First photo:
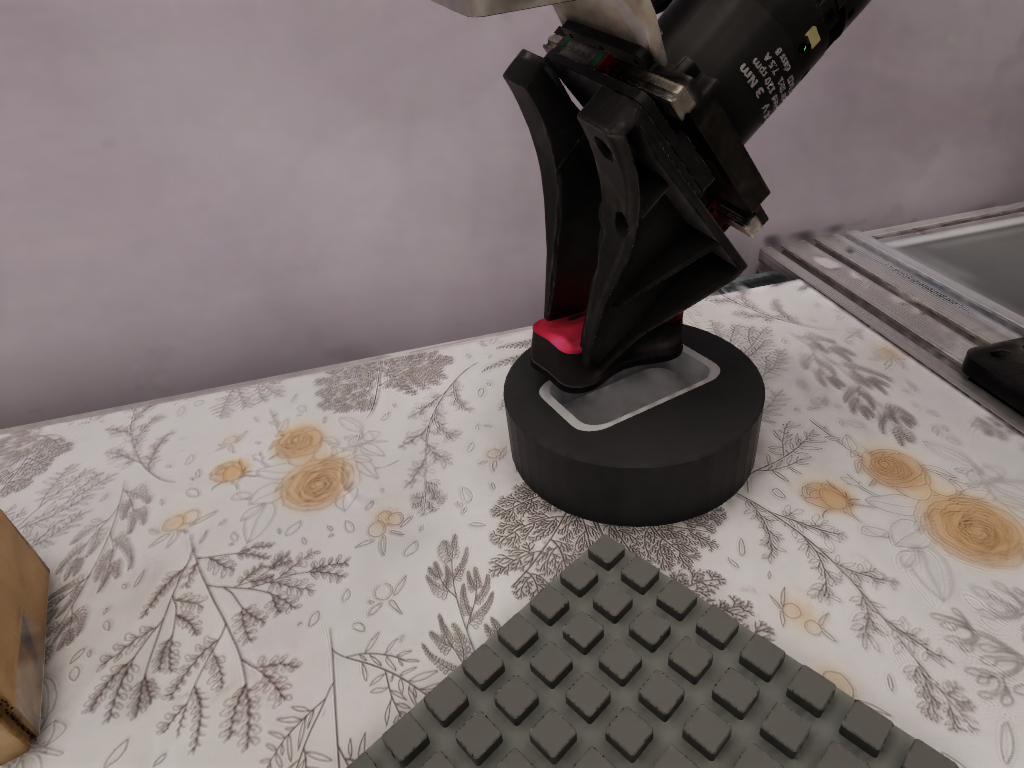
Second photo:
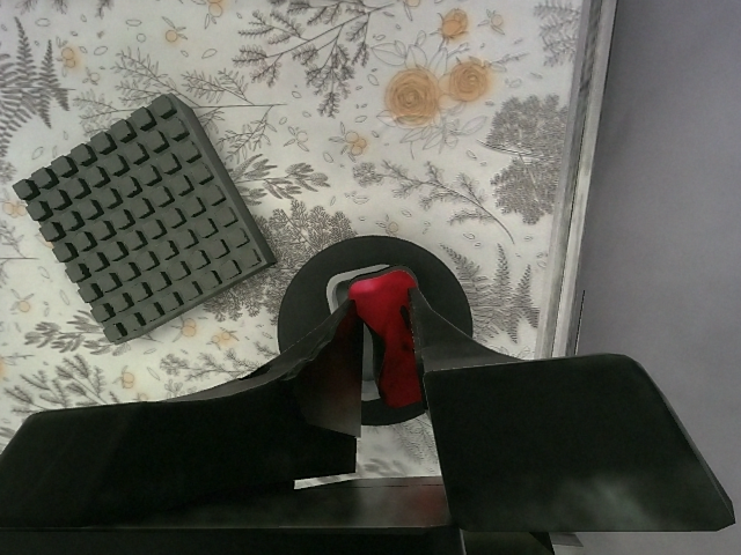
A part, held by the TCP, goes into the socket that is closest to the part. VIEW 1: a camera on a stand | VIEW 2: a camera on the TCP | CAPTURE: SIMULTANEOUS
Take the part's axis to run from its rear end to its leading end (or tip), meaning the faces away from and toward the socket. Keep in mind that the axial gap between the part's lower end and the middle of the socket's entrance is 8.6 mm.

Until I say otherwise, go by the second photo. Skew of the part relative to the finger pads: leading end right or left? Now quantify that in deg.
left, 7°
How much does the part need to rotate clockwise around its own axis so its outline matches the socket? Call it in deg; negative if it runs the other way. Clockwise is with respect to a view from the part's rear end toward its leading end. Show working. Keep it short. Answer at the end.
Across its leading end, its midline runs from (361, 336) to (427, 318)
Matched to the socket, that would run from (360, 334) to (427, 320)
So it's rolled about 3° counterclockwise
Answer: 3
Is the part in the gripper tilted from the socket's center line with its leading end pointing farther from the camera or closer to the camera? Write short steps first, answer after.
If it were straight, the part would be seen about 17° from end-on
It's seen about 22° from end-on
Its rear end leans 22 - 17 = 5° farther from the camera, so its leading end points closer to the camera
Answer: closer
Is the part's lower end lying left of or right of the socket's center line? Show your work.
Leading end at (394, 327), socket at (374, 334)
Gap along the axis ≈ 8.6 mm
Pushed straight in, it lands at (393, 323)
Its miss has a component of 19.8 px right
Scale that way ≈ 1.55 px/mm
Offset = 19.8 / 1.55 = 12.8 mm
Answer: right
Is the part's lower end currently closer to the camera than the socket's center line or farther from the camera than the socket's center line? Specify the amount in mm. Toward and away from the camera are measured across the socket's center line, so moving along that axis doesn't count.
closer, 5.7 mm
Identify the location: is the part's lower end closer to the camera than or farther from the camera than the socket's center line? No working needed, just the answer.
closer
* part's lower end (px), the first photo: (606, 356)
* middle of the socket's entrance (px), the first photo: (629, 379)
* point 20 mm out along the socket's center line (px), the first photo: (629, 346)
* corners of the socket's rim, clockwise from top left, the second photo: (327, 284), (394, 268), (419, 382), (355, 396)
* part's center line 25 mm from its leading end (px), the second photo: (397, 345)
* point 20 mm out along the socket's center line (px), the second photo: (374, 345)
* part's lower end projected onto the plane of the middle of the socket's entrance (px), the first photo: (606, 370)
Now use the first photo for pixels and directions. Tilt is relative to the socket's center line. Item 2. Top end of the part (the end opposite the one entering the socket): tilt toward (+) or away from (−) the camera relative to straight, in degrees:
-2°
